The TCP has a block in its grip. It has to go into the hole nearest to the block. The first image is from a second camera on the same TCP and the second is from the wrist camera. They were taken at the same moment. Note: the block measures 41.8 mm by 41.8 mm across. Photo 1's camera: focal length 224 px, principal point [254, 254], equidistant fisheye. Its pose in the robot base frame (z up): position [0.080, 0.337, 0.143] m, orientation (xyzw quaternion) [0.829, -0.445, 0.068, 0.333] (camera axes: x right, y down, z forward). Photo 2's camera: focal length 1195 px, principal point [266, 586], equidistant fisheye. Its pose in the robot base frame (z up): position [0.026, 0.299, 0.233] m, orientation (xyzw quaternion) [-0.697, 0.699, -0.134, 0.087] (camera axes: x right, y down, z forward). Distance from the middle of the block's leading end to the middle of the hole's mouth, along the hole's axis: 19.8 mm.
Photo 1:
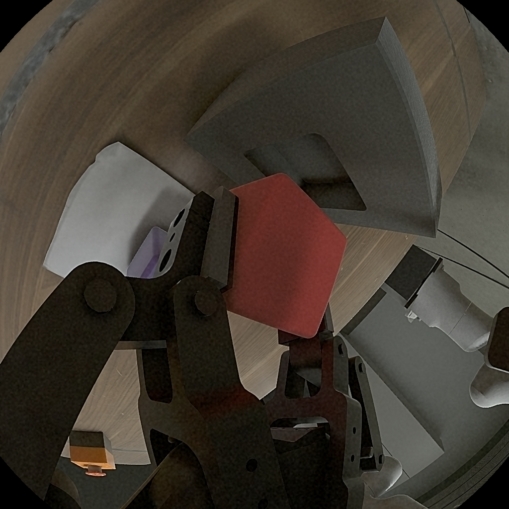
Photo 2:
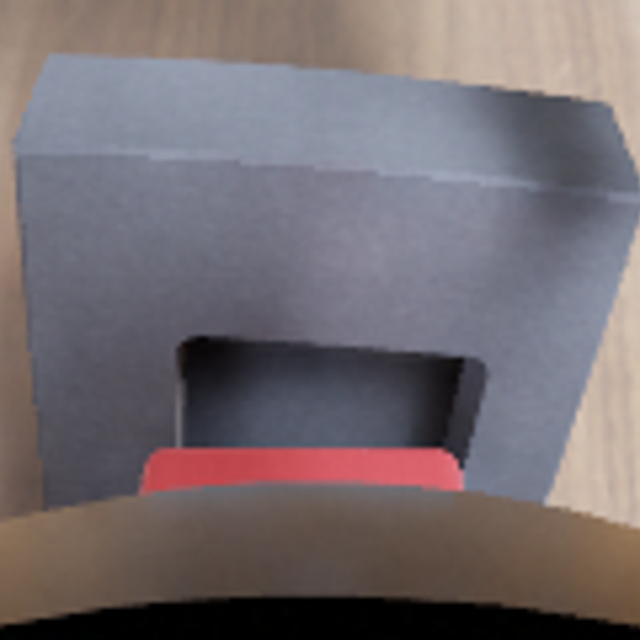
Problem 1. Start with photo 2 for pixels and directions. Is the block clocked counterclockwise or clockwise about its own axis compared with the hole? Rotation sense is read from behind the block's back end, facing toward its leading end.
Counterclockwise
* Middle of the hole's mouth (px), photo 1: [304, 179]
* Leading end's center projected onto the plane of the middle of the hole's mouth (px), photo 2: [302, 456]
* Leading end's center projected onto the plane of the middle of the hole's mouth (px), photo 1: [301, 174]
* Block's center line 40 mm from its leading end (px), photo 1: [242, 307]
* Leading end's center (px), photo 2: [301, 553]
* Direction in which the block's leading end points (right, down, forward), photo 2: [0.02, -0.71, 0.71]
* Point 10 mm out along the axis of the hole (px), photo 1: [295, 197]
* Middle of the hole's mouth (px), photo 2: [321, 457]
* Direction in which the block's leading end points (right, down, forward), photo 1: [0.39, -0.90, 0.22]
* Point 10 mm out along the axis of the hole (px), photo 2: [321, 504]
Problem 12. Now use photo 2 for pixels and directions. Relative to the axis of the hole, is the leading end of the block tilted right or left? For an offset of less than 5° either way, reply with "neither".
neither
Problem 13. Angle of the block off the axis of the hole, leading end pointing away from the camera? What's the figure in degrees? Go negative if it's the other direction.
+6.1
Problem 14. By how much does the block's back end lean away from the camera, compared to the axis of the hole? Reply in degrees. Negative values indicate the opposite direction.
-6.1
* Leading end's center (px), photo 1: [282, 212]
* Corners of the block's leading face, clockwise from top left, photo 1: [218, 191], [284, 167], [349, 237], [280, 237]
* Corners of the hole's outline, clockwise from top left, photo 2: [177, 334], [492, 359], [439, 560], [174, 543]
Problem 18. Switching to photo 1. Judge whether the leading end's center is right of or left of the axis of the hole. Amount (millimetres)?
Left, 2 mm
